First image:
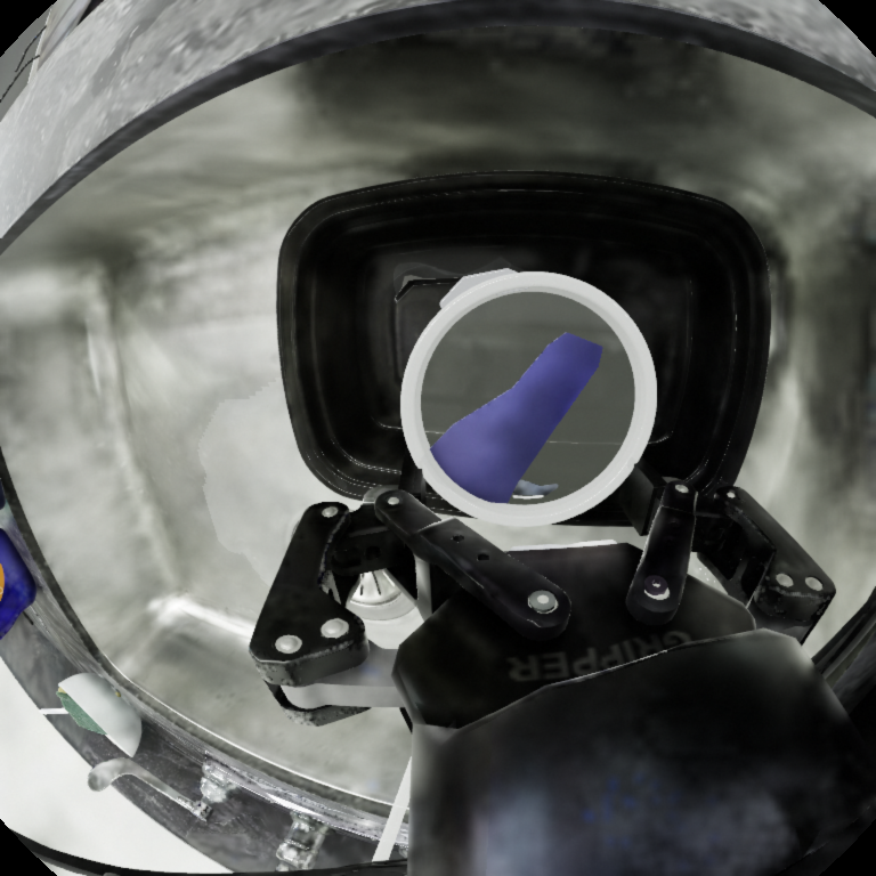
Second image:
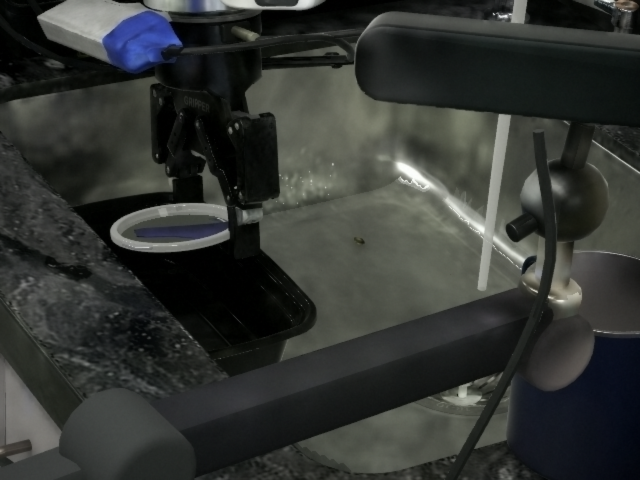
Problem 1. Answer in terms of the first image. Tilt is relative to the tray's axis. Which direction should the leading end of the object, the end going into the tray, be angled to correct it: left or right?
right
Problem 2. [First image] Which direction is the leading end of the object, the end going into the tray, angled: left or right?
left
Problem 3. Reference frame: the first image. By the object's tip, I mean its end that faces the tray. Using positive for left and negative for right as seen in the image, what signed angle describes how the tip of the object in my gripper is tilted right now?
12°
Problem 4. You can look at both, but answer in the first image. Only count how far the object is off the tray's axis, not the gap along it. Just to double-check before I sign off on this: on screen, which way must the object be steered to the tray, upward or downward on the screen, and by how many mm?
Upward, 13.5 mm
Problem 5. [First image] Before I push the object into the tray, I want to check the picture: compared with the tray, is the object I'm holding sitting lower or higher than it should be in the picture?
lower
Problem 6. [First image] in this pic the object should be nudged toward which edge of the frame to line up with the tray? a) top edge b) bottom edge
a
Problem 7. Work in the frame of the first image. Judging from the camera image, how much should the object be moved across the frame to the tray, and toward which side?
5.2 mm toward the left
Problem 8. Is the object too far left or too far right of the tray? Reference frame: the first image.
right
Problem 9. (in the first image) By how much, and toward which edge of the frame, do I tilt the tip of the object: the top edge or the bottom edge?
2° toward the top edge
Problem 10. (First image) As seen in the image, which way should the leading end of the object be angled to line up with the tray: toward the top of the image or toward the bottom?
top
